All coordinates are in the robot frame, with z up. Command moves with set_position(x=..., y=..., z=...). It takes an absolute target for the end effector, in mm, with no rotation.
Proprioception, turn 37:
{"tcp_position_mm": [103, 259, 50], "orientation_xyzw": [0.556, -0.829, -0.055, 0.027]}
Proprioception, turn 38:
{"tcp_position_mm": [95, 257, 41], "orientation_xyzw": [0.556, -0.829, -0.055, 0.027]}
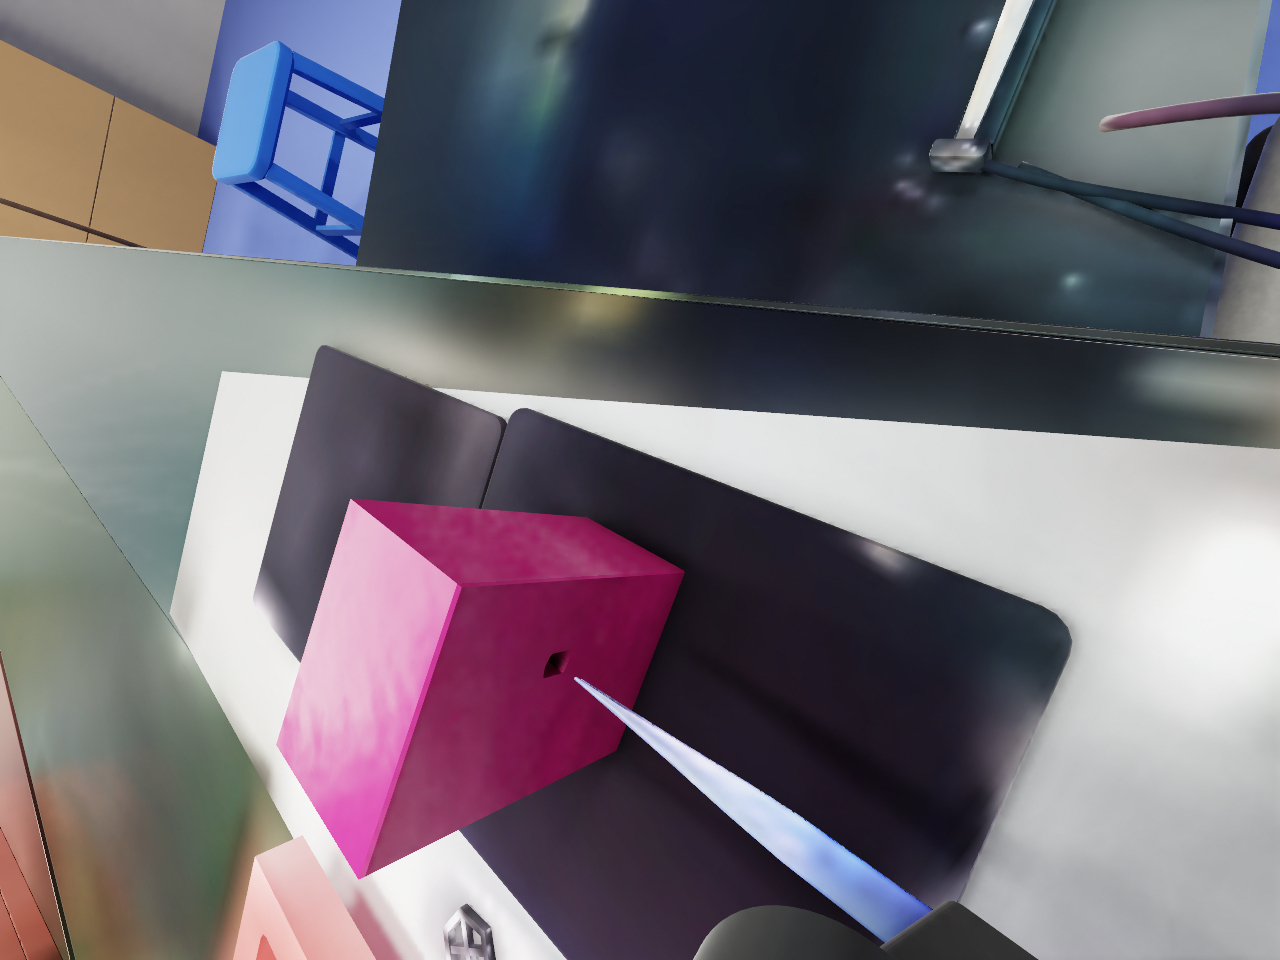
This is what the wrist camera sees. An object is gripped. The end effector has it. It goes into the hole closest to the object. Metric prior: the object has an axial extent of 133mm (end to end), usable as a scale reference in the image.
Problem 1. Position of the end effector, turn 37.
[103, 259, 50]
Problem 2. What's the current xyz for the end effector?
[95, 257, 41]
